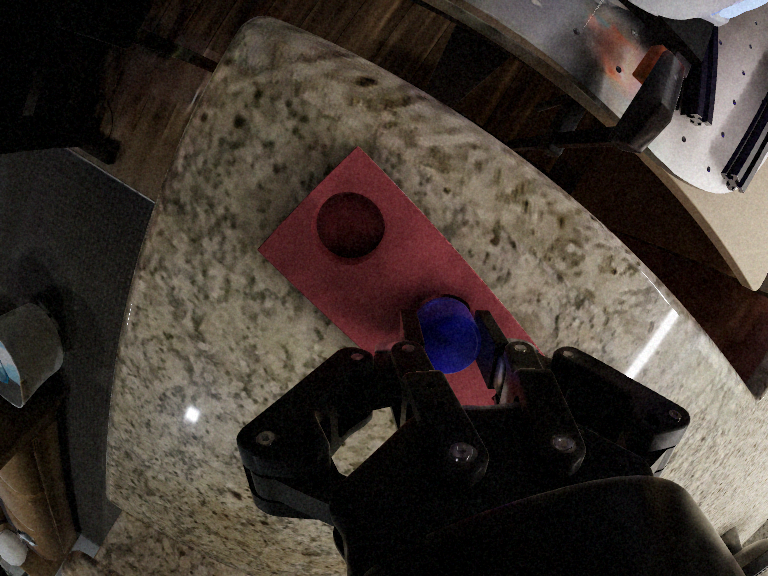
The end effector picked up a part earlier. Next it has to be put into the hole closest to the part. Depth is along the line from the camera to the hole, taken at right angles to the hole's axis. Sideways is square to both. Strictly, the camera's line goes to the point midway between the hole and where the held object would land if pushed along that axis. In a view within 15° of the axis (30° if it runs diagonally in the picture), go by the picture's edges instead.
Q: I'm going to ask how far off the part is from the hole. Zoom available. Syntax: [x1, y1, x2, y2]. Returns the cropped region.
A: [380, 250, 510, 380]
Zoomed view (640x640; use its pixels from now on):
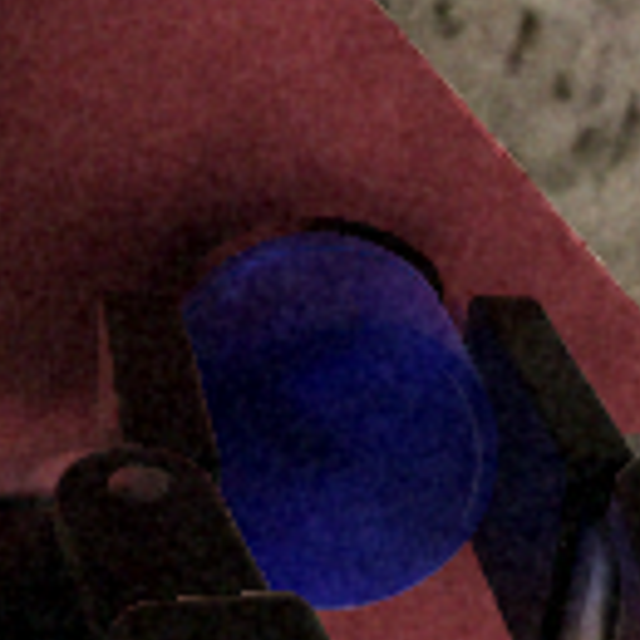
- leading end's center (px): (306, 373)
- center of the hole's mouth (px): (308, 375)
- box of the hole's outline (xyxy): [140, 217, 471, 522]
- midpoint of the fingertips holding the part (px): (311, 387)
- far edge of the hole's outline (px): (353, 512)
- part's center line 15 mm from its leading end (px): (330, 441)
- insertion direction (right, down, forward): [0.01, -0.32, 0.95]
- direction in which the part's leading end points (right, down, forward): [-0.01, -0.33, 0.94]
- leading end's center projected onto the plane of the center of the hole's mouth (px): (302, 360)
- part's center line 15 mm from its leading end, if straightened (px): (328, 440)
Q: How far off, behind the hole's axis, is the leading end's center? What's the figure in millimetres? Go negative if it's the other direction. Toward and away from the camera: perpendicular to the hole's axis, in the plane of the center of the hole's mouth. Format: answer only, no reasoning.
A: -1.8
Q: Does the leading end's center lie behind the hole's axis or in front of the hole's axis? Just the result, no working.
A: in front
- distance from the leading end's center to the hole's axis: 1.8 mm
